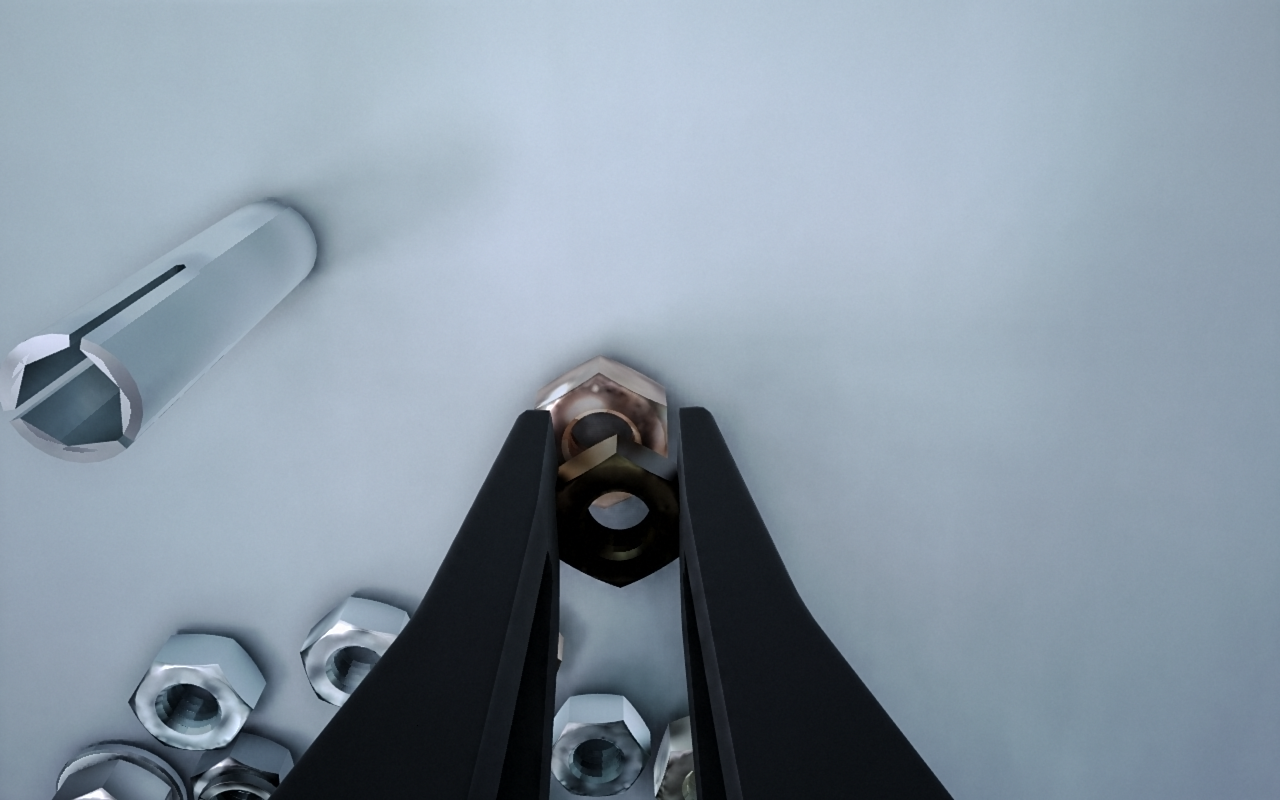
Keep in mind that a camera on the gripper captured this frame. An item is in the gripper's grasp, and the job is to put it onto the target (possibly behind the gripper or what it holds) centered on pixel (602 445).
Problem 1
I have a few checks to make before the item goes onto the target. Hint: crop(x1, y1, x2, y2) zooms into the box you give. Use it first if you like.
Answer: crop(440, 310, 760, 630)
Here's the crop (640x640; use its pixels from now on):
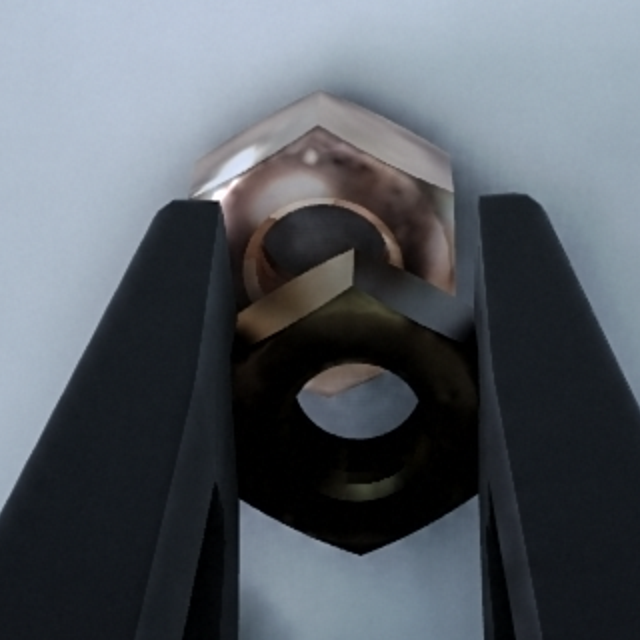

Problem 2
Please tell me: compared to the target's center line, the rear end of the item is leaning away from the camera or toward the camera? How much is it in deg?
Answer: 3.5° toward

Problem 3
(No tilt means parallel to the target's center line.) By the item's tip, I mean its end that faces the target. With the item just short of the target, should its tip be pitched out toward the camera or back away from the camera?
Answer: Out toward the camera

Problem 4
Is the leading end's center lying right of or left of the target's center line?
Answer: Right

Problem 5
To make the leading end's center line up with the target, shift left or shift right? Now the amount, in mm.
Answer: 2 mm left

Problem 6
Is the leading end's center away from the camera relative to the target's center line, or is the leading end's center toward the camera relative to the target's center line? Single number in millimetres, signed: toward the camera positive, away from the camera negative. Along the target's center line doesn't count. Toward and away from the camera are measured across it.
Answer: -6

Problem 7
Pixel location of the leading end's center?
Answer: (358, 376)

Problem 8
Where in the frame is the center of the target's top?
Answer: (324, 271)

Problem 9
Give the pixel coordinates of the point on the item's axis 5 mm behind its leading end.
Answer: (357, 413)

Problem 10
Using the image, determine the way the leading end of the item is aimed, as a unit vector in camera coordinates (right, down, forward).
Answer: [-0.01, -0.33, 0.94]

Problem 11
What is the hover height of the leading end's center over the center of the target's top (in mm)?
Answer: 3

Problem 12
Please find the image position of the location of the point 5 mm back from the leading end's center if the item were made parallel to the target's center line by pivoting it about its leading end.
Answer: (358, 417)

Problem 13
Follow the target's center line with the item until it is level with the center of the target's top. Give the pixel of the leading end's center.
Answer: (358, 355)
